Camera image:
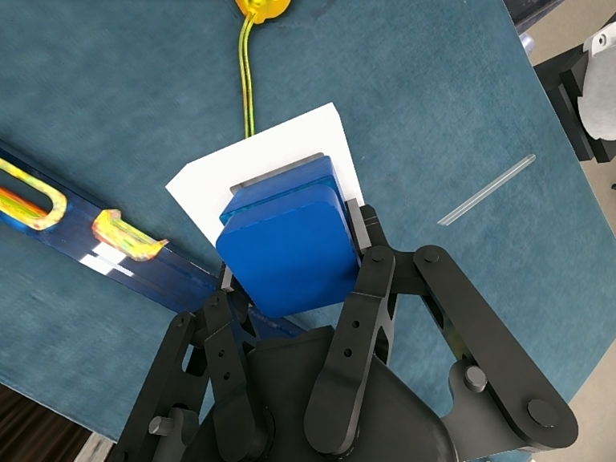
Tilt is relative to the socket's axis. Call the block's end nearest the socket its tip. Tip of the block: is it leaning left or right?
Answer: Right.
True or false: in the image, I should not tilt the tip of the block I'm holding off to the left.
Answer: False
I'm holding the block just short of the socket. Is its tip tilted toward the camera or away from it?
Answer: Away from the camera.
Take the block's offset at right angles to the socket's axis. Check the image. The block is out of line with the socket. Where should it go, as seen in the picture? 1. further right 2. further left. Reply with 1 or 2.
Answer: 2
